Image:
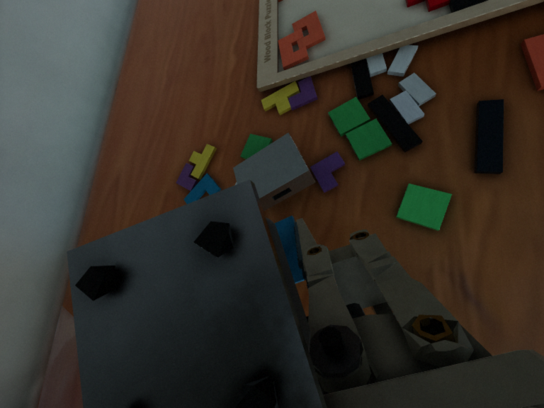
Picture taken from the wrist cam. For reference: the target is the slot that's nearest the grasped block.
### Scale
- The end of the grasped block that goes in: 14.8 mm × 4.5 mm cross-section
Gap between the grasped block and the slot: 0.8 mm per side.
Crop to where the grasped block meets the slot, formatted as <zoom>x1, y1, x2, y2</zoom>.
<zoom>220, 180, 370, 330</zoom>
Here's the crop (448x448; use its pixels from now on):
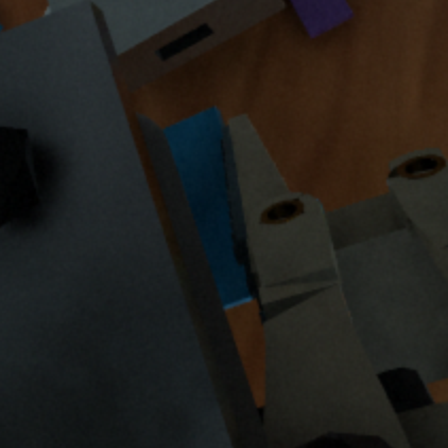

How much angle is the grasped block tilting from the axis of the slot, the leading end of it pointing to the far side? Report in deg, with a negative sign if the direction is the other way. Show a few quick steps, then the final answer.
If it were straight, the grasped block would be seen about 61° from end-on
It's seen about 65° from end-on
Its tail end leans 65 - 61 = 4° to the far side, so its leading end points to the near side
So: -4

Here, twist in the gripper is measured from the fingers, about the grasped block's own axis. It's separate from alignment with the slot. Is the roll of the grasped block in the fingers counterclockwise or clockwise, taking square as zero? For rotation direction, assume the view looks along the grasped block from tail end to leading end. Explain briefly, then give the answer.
Across its leading end, its midline runs from (165, 132) to (217, 108)
Square in the fingers, that would run from (163, 130) to (218, 110)
So it's rolled about 10° counterclockwise
So: counterclockwise

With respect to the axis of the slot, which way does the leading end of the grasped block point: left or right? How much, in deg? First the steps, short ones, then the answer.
Leading end at (191, 120)
30 mm back along its center line: (225, 235)
If it were straight, that would be at (232, 230)
The difference has a component of 8.2 px left
At about 4.44 px/mm, that's 8.2 / 4.44 = 1.8 mm
Its tail end leans asin(1.8 / 30) = 3° that way, so its leading end points right
So: 3° right

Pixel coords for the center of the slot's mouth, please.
(183, 42)

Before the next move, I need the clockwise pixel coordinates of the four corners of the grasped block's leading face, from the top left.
(161, 129), (214, 105), (220, 111), (169, 134)

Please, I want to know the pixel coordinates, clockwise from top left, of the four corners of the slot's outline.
(153, 52), (205, 22), (214, 33), (163, 61)

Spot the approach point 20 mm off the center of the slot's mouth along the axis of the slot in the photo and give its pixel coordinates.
(208, 102)

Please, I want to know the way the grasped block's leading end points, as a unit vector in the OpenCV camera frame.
[-0.23, -0.83, 0.51]

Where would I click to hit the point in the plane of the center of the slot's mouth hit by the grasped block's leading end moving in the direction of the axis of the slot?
(164, 50)
